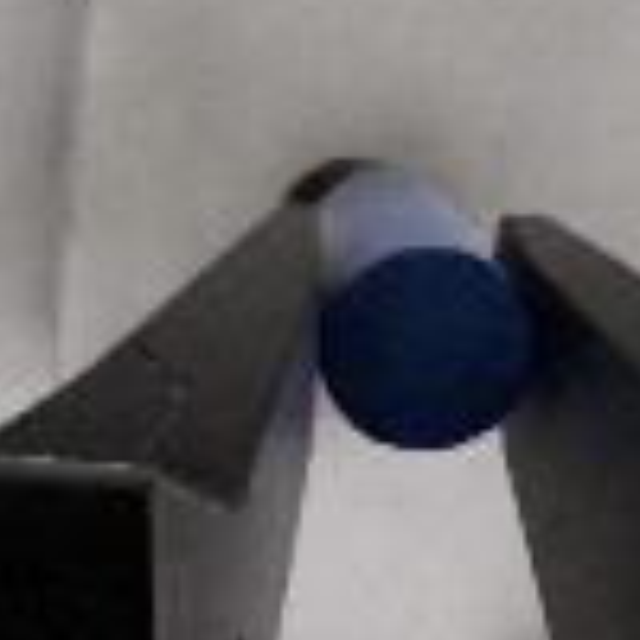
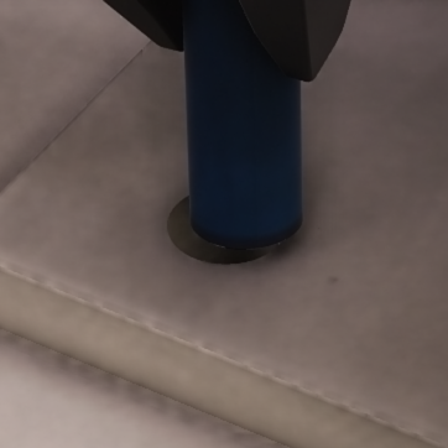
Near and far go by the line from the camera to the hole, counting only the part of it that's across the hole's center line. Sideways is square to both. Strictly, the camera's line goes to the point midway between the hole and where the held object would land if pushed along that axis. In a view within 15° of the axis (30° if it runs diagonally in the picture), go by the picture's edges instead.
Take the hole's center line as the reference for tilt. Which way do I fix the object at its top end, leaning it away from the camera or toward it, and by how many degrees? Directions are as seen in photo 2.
Toward the camera, 8°

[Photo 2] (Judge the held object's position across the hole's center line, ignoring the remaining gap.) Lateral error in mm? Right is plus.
2.8 mm

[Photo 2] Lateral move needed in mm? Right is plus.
-2.8 mm

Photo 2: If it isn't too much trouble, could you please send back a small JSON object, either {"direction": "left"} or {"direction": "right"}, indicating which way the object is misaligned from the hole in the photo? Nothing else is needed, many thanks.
{"direction": "right"}

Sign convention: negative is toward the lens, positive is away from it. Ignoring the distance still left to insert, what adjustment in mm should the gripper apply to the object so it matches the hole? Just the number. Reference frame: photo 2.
1.7

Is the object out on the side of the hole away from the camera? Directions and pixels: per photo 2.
No

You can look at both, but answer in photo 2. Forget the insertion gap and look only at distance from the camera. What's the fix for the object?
Move it away from the camera.
